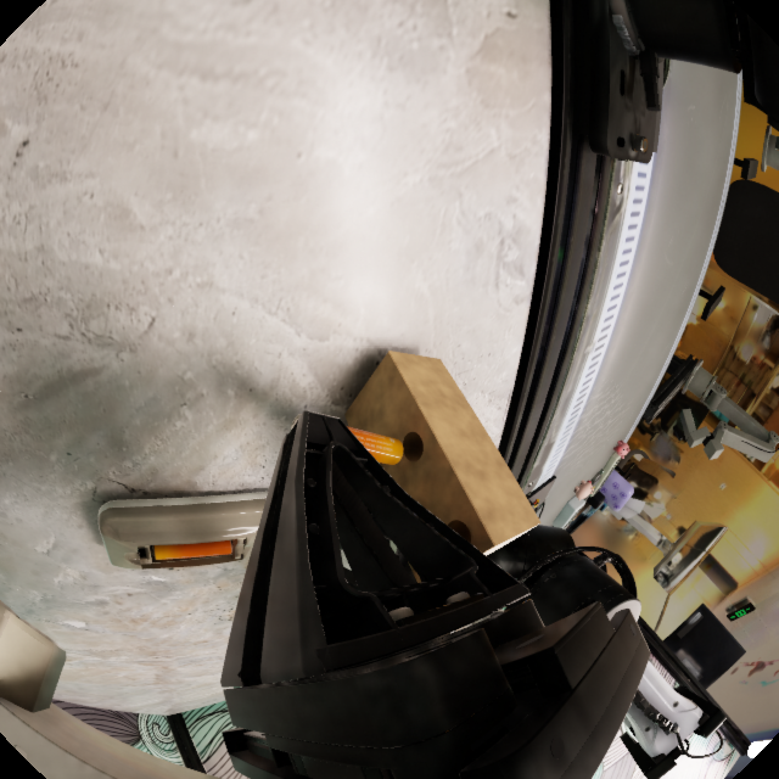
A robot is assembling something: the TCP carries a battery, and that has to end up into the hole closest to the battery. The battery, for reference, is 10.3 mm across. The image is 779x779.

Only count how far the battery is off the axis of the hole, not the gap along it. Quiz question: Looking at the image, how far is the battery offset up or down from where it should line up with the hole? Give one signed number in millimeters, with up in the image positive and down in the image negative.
-1.6 mm
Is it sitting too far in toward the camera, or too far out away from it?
Too far out away from it
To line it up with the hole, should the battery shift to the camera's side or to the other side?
the camera's side
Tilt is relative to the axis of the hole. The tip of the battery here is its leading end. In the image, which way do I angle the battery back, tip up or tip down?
Tip up
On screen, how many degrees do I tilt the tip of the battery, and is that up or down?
12.4°, up
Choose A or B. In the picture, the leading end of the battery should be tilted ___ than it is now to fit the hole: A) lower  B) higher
B
